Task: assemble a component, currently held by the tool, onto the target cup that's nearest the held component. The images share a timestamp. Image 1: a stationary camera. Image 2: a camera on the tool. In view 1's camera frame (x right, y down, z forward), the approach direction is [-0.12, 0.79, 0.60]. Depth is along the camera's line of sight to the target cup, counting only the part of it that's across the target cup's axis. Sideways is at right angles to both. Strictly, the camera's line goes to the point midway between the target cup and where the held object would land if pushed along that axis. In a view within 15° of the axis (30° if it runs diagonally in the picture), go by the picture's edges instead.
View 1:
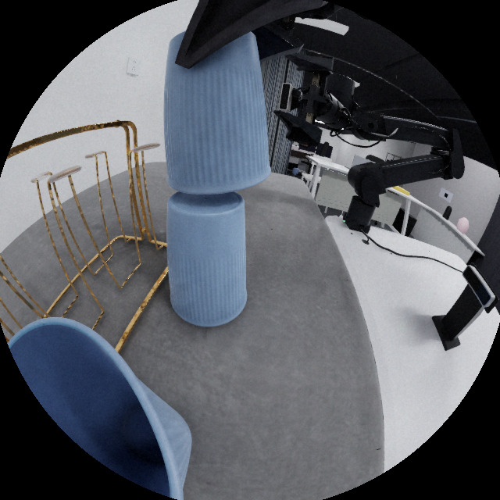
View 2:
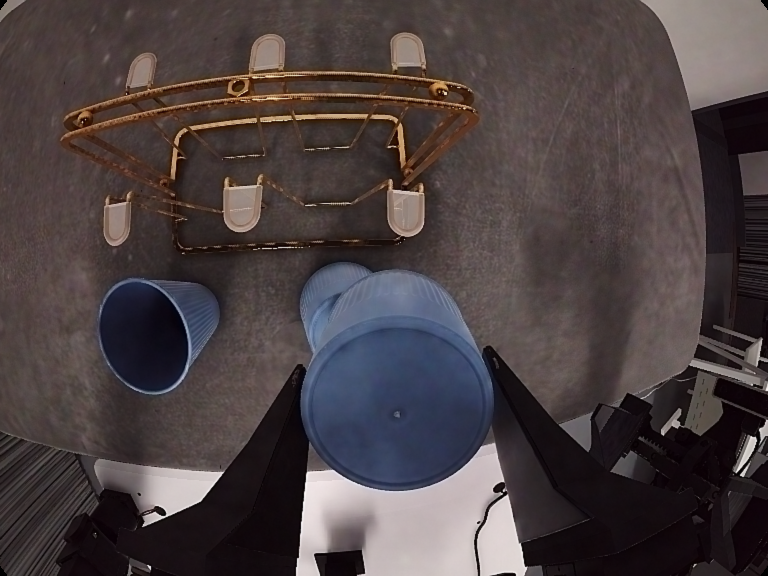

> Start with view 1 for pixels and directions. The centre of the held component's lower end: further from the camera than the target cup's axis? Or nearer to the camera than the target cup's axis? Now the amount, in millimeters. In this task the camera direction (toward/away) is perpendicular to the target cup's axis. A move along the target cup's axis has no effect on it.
further, 23.0 mm
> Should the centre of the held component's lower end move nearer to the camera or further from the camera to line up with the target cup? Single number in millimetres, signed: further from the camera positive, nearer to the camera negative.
-23.0
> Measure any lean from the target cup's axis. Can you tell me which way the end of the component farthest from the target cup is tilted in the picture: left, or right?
Left
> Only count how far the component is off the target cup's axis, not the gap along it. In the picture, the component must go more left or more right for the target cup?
More left
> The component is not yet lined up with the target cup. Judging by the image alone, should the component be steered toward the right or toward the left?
Toward the left
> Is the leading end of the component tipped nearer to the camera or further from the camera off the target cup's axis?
further
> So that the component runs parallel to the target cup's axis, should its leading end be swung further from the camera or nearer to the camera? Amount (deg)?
nearer, 9°
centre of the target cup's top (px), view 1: (206, 197)
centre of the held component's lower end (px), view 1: (218, 170)
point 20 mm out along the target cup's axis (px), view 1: (206, 171)
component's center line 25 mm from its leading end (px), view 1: (216, 140)
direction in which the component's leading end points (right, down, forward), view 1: [-0.01, 0.68, 0.74]
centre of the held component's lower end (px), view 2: (395, 340)
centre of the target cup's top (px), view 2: (352, 335)
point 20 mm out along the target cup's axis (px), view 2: (355, 343)
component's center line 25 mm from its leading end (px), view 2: (395, 349)
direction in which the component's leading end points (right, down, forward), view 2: [0.03, -0.04, 1.00]
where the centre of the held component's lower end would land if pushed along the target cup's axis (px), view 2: (390, 333)
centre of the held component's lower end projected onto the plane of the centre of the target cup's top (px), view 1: (217, 188)
